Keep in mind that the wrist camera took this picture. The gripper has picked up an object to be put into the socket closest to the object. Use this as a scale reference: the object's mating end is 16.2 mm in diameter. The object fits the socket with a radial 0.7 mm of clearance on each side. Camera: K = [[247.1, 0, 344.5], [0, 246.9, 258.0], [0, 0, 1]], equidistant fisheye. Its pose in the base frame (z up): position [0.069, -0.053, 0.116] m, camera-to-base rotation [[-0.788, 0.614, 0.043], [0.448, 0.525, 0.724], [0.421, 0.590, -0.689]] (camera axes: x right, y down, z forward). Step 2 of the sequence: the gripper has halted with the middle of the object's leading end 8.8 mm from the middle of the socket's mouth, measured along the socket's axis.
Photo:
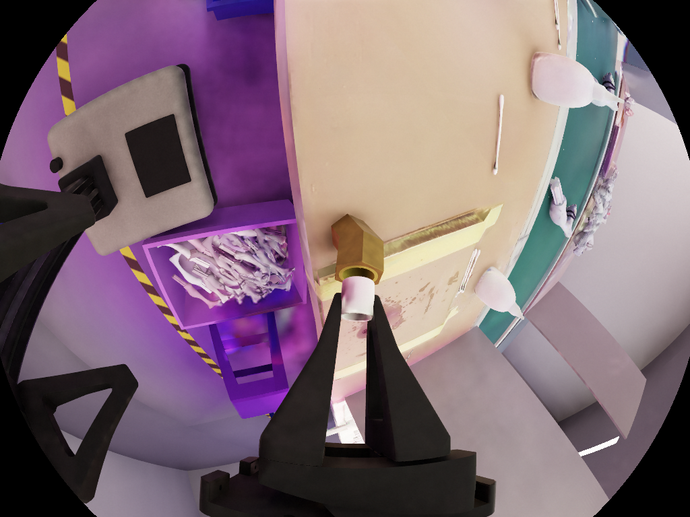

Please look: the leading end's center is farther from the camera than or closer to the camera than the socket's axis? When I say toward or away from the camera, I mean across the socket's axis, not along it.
closer

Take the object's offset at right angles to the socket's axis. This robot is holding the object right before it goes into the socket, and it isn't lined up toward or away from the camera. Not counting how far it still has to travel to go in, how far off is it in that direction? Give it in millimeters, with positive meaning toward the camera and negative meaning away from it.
+8.6 mm

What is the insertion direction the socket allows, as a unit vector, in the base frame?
[-0.55, 0.00, -0.84]

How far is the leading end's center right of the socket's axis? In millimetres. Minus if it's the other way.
0.2

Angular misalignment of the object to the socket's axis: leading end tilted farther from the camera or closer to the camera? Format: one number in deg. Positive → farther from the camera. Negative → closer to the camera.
-4

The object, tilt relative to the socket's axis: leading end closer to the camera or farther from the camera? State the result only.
closer

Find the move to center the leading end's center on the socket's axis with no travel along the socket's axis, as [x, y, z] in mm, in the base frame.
[3.3, 7.7, -2.1]

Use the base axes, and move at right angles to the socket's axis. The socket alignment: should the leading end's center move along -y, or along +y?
+y

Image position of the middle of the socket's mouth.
(358, 276)

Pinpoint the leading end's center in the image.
(358, 282)

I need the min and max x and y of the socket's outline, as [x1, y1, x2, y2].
[342, 267, 374, 283]

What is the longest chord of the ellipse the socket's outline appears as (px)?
32 px

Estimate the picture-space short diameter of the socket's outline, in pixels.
16 px

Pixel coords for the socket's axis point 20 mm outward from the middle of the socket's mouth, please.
(356, 310)

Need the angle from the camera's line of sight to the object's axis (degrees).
66°

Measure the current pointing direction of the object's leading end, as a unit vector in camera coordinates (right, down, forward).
[0.07, -0.87, 0.49]

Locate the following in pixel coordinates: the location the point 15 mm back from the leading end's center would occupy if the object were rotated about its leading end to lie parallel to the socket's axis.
(356, 311)

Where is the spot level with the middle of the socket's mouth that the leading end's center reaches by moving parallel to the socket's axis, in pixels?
(359, 267)
